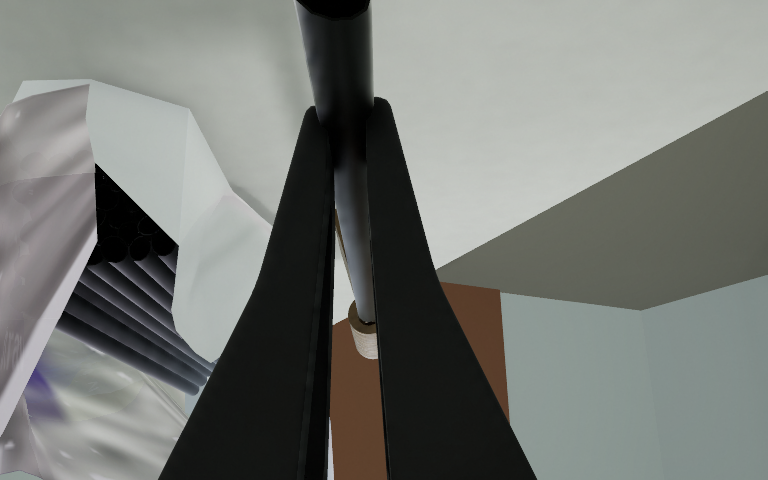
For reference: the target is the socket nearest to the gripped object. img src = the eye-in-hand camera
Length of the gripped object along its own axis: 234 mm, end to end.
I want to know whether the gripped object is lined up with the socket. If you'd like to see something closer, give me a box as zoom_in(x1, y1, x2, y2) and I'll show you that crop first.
zoom_in(320, 280, 420, 380)
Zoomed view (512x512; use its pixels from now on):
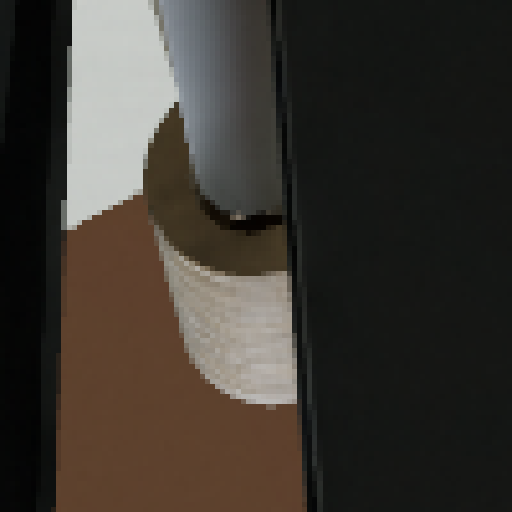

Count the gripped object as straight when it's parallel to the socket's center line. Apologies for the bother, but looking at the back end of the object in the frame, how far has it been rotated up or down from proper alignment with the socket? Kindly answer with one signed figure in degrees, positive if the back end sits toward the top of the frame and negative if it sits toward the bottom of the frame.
-4.7°

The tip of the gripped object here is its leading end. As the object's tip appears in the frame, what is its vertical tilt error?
Tip tilted up

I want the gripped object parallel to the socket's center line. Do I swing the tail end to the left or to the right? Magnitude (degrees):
left, 1.1 degrees

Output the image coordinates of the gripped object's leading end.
(247, 162)

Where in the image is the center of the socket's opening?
(249, 173)

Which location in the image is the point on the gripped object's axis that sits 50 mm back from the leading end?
(234, 50)

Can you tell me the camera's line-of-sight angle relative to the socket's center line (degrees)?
13.5 degrees

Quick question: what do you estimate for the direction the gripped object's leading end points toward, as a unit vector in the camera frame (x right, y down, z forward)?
[0.00, 0.25, 0.97]

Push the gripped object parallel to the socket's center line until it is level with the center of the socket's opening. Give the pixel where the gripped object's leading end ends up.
(249, 179)
